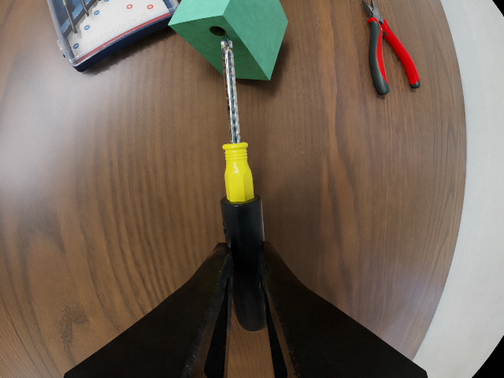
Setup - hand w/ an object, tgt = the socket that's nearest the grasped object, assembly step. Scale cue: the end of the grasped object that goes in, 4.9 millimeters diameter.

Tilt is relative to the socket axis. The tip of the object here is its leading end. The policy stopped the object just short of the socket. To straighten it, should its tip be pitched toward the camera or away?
Its tip should be pitched away from the camera.
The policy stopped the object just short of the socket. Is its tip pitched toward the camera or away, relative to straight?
Its tip is pitched toward the camera.
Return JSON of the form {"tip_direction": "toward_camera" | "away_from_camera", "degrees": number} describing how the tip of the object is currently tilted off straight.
{"tip_direction": "toward_camera", "degrees": 5.1}
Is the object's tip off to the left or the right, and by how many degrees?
The left, 23.6°
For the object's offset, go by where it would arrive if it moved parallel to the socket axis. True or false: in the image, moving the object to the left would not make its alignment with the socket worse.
True
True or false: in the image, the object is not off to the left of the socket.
True
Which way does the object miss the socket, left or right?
right
